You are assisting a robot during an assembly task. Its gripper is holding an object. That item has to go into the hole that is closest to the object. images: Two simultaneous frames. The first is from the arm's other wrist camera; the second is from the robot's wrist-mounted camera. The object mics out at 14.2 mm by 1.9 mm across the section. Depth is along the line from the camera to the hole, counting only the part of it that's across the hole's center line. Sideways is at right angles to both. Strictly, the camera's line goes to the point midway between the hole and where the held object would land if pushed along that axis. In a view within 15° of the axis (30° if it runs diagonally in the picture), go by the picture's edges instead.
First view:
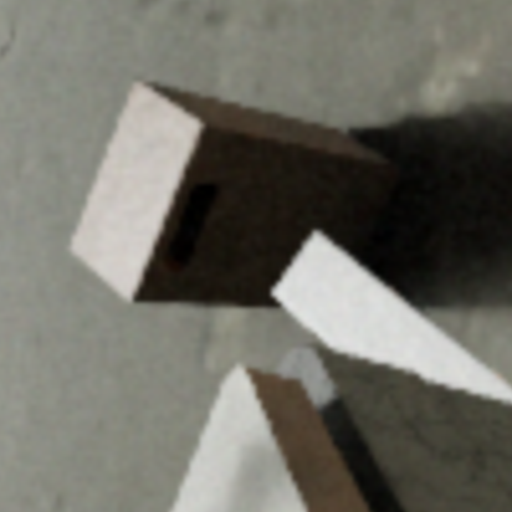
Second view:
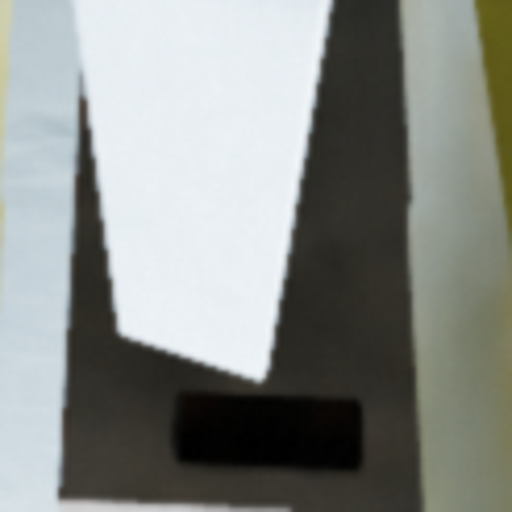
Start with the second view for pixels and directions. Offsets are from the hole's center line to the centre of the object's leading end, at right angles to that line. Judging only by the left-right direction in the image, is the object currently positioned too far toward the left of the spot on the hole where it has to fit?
Yes

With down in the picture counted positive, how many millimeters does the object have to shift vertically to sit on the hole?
1 mm

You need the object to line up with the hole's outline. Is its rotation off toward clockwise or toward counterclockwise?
It's off toward clockwise.

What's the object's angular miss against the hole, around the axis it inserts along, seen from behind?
14.7 degrees clockwise

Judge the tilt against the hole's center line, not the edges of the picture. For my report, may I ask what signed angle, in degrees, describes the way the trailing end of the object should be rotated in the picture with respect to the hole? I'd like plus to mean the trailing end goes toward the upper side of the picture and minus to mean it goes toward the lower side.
+6.8°
